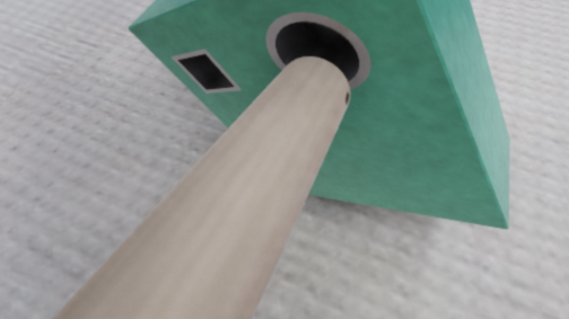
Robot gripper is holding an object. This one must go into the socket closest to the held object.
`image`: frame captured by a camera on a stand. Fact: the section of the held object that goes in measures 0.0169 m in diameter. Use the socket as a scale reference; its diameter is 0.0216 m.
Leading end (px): [316, 86]
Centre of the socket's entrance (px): [315, 56]
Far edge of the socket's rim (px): [305, 79]
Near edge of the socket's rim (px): [328, 26]
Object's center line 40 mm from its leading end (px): [230, 215]
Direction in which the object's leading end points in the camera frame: [0.40, -0.43, 0.81]
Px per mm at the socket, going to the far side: 2.6
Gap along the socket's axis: 7.3 mm
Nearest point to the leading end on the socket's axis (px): [305, 77]
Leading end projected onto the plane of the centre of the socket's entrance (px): [326, 64]

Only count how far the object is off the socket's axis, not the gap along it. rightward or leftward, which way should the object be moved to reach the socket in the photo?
leftward

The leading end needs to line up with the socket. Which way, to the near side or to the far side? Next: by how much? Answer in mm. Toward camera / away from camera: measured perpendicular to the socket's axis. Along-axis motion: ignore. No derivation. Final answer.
Near side, 1.3 mm

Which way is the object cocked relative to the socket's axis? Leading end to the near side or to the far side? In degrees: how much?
Far side, 22°

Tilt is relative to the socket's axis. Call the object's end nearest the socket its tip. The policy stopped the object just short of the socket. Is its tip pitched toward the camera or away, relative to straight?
Its tip is pitched away from the camera.
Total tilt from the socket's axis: 23°
